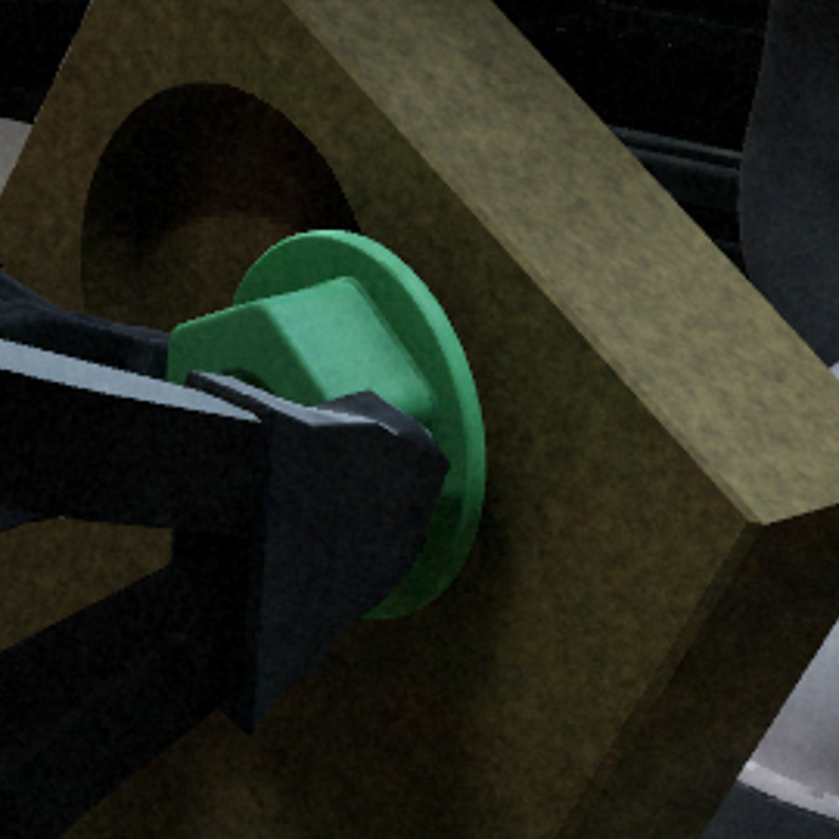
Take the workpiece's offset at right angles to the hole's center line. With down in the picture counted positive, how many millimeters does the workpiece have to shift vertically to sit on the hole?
-13.6 mm
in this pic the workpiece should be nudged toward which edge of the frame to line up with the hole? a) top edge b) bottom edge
a
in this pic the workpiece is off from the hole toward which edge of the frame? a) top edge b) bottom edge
b
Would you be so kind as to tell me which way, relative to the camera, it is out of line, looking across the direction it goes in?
Toward the camera
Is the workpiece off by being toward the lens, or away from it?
Toward the lens, 18.5 mm.
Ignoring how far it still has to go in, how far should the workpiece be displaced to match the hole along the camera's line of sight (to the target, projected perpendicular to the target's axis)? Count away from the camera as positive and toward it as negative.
+18.5 mm
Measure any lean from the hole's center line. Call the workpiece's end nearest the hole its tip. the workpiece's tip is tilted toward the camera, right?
yes
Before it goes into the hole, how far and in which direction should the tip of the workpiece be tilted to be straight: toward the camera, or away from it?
5° away from the camera
